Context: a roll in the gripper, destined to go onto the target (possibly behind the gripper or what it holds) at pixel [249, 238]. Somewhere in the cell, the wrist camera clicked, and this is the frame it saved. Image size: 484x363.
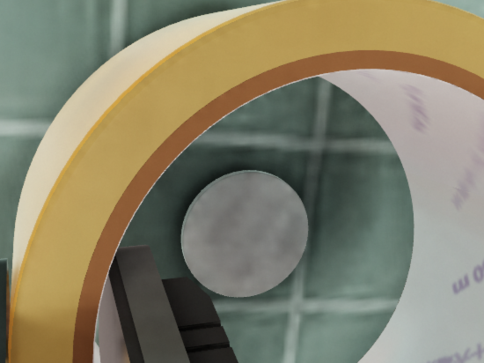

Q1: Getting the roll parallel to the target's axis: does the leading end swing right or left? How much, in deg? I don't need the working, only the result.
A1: 1 degree left
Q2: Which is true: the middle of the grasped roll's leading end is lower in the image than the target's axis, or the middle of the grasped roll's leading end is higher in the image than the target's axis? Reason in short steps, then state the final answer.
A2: Leading end at [250, 241], target at [249, 238]
Gap along the axis ≈ 7.1 mm
Pushed straight on, it lands at [241, 230]
Its miss has a component of 9.7 px up in the image
Scale that way ≈ 4.41 px/mm
Offset = 9.7 / 4.41 = 2.2 mm
Answer: Higher
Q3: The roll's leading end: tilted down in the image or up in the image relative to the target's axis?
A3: Down
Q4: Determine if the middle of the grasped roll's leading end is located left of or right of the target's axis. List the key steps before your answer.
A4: Leading end at [250, 241], target at [249, 238]
Gap along the axis ≈ 7.1 mm
Pushed straight on, it lands at [241, 230]
Its miss has a component of 9.1 px left
Scale that way ≈ 4.47 px/mm
Offset = 9.1 / 4.47 = 2.0 mm
Answer: Left
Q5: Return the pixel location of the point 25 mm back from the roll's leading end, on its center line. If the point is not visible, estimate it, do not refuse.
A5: [292, 277]
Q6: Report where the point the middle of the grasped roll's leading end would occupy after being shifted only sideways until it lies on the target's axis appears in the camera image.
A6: [260, 250]
